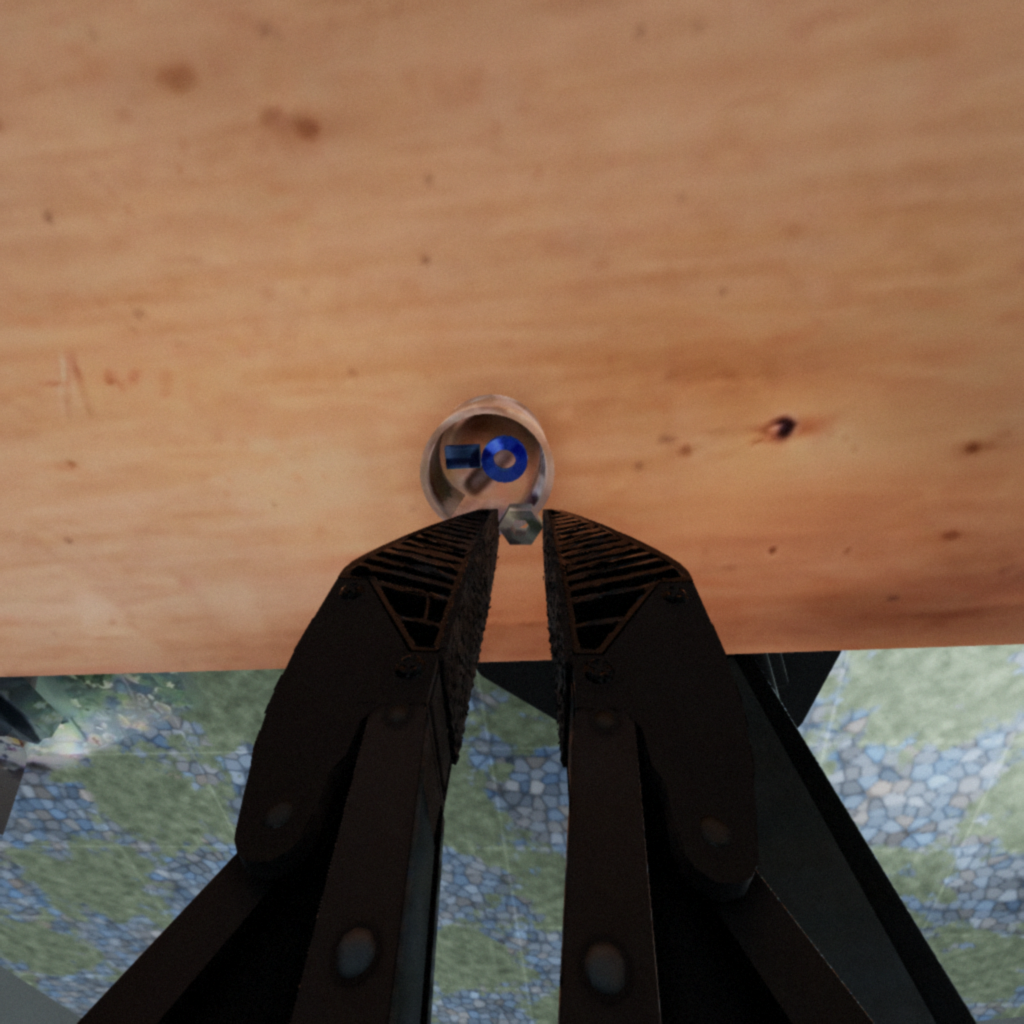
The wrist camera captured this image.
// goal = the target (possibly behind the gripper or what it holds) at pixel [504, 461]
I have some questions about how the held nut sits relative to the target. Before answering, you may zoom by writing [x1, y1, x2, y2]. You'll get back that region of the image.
[440, 430, 590, 580]
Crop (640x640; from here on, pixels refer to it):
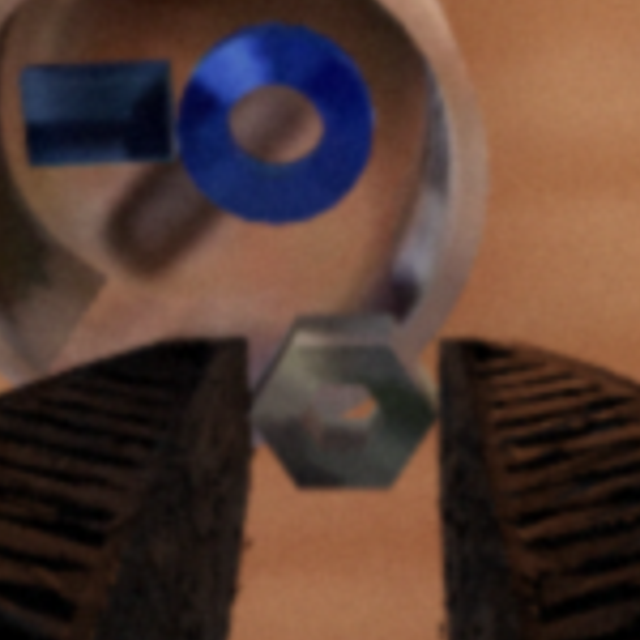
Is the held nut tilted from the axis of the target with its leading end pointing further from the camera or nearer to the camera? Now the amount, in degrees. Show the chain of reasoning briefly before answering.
If it were straight, the held nut would be seen about 25° from end-on
It's seen about 27° from end-on
Its back end leans 27 - 25 = 2° further from the camera, so its leading end points nearer to the camera
Answer: 2 degrees nearer
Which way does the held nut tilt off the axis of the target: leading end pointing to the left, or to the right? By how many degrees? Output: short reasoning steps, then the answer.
Leading end at [345, 385]
10 mm back along its center line: [340, 454]
If it were straight, that would be at [339, 448]
The difference has a component of 2.3 px to the right
At about 15.02 px/mm, that's 2.3 / 15.02 = 0.2 mm
Its back end leans asin(0.2 / 10) = 1° that way, so its leading end points to the left
Answer: 1 degree left
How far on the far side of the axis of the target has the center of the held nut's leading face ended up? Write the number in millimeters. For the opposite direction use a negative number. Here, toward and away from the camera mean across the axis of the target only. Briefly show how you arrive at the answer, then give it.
Leading end at [345, 385], target at [273, 132]
Gap along the axis ≈ 24.9 mm
Pushed straight on, it lands at [357, 260]
Its miss has a component of 112.3 px further from the camera
Scale that way ≈ 11.58 px/mm
Offset = 112.3 / 11.58 = 9.7 mm
Answer: 9.7
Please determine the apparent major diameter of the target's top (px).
198
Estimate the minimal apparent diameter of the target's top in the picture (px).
187
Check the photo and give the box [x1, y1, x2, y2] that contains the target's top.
[175, 36, 372, 224]
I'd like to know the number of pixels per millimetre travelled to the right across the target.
12.4
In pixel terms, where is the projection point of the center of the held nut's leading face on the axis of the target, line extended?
[247, 240]
